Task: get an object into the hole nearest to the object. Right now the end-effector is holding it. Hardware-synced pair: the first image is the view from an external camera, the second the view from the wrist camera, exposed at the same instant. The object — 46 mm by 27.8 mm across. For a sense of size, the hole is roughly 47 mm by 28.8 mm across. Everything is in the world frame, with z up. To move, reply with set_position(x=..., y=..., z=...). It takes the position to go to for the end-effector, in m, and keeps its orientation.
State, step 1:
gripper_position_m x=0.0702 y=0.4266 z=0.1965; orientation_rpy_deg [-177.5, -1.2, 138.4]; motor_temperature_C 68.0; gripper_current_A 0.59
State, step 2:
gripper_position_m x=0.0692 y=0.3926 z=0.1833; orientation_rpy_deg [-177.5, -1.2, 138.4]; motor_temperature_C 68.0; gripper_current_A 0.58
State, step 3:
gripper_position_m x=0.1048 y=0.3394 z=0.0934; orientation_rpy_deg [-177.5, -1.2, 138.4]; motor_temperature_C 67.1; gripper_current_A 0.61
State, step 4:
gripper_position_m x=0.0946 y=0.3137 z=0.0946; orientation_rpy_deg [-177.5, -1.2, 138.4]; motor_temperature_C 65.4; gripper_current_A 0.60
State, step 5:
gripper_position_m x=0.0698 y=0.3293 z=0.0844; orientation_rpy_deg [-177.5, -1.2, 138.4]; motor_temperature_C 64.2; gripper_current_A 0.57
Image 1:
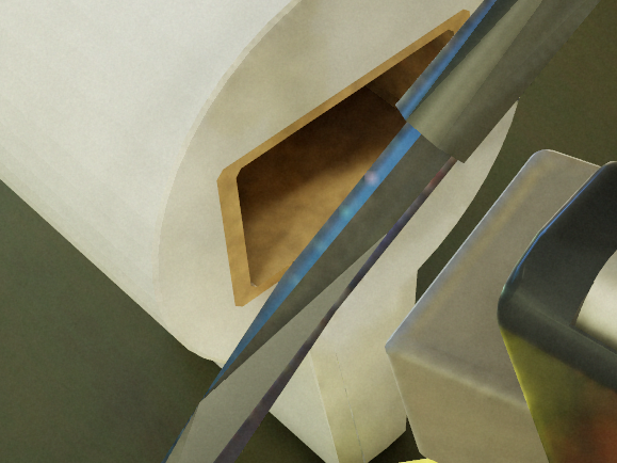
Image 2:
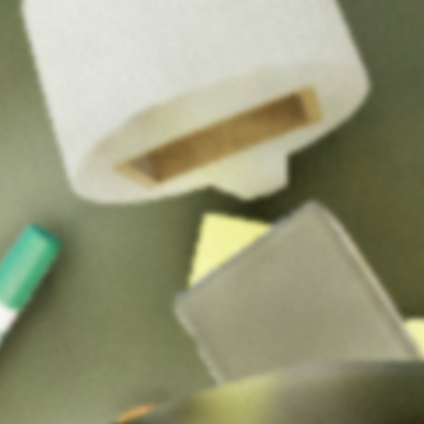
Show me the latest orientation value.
[-177.5, -1.2, 138.4]

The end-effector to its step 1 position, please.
set_position(x=0.0702, y=0.4266, z=0.1965)
